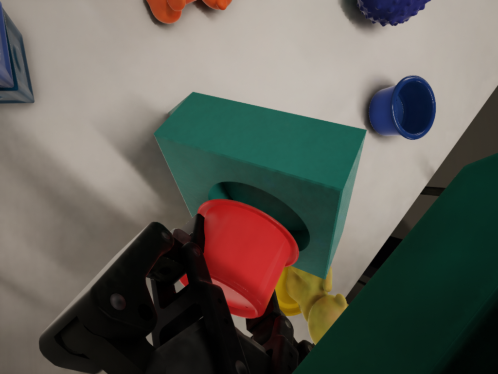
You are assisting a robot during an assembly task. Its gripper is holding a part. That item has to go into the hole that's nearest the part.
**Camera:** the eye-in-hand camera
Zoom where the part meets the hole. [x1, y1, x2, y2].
[170, 100, 340, 270]
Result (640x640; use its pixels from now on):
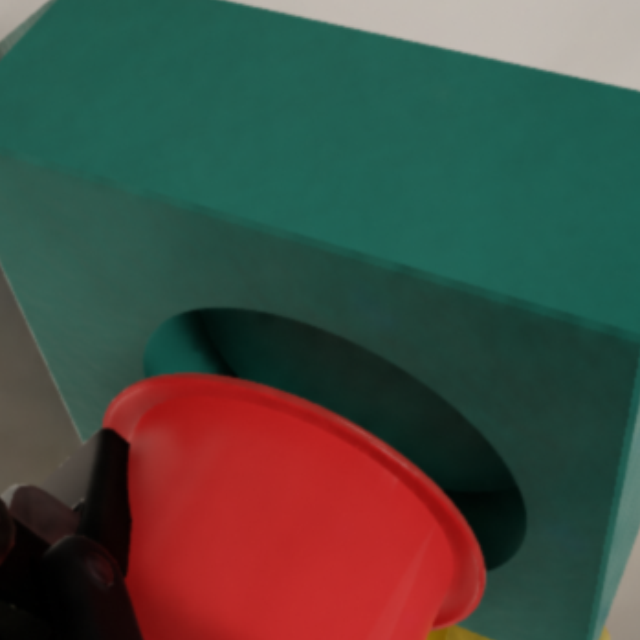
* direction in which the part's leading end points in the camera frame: [0.41, -0.72, 0.56]
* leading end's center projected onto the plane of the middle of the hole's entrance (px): [321, 450]
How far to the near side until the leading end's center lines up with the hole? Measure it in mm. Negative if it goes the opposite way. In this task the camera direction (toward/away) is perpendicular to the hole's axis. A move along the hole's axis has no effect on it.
-0.1
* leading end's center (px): [292, 503]
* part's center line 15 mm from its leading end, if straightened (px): [251, 576]
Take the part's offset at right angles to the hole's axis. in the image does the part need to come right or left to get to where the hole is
right
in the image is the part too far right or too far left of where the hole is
too far left
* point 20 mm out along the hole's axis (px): [273, 547]
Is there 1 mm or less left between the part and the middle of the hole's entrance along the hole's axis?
no
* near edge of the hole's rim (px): [380, 356]
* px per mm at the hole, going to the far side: 2.6
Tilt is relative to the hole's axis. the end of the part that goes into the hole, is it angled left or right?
left
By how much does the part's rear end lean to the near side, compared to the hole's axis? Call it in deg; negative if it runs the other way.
3
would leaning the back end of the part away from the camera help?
yes
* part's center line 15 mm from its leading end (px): [254, 577]
